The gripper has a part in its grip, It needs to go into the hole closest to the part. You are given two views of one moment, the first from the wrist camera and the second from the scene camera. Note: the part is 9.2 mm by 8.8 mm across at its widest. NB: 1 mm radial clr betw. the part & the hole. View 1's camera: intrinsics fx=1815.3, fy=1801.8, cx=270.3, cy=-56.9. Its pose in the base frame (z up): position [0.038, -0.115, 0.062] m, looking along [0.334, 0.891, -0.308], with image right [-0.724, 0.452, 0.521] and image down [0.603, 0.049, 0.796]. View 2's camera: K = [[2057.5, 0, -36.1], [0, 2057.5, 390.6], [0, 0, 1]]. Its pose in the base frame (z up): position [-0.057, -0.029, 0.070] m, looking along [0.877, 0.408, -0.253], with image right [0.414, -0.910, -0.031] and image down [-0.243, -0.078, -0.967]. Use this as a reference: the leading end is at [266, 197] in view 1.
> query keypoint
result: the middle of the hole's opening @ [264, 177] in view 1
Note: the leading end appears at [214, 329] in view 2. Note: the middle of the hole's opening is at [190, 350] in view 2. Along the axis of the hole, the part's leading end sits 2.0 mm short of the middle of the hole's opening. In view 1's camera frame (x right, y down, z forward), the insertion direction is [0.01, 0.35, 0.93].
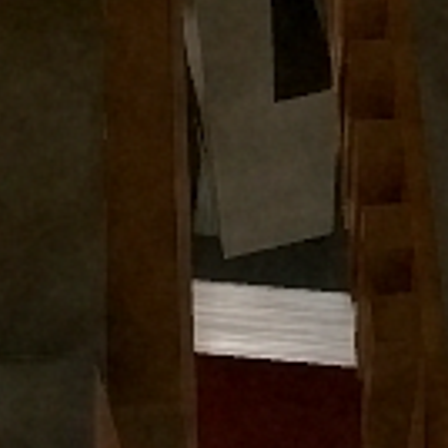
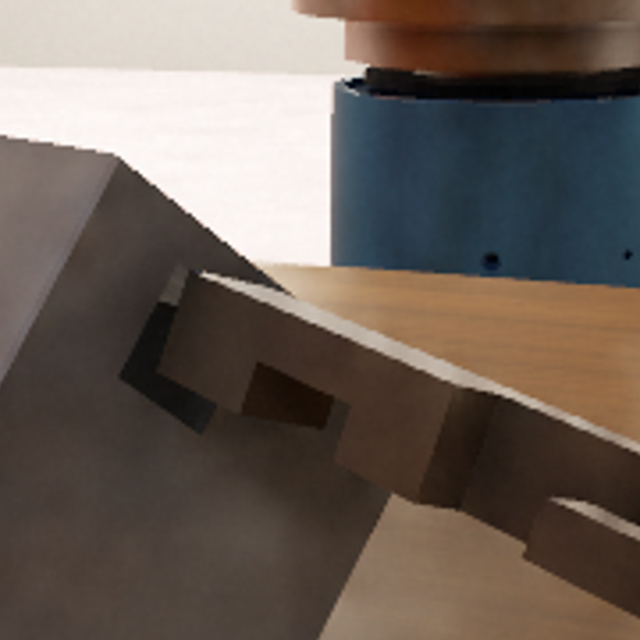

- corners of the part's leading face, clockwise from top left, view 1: [201, 162], [306, 138], [332, 233], [224, 258]
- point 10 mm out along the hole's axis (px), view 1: [262, 148]
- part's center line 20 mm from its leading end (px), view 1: [261, 105]
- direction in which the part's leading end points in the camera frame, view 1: [0.01, 0.47, 0.88]
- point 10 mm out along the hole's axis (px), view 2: [272, 373]
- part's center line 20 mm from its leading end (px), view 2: [377, 405]
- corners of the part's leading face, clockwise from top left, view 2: [189, 269], [271, 288], [239, 388], [156, 372]
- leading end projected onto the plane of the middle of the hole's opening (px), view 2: [199, 325]
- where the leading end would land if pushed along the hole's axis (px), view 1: [266, 202]
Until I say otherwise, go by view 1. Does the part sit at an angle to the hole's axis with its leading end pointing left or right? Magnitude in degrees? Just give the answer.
0°
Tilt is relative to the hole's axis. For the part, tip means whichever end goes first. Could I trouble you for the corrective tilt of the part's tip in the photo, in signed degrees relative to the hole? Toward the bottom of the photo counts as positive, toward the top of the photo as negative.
-7°
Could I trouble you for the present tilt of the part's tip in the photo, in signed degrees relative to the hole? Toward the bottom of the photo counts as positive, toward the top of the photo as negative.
+7°
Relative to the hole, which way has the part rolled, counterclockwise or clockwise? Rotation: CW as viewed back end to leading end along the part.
counterclockwise
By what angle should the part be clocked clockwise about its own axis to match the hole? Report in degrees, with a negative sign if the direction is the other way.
+19
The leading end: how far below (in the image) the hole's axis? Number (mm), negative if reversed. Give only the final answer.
+2.2
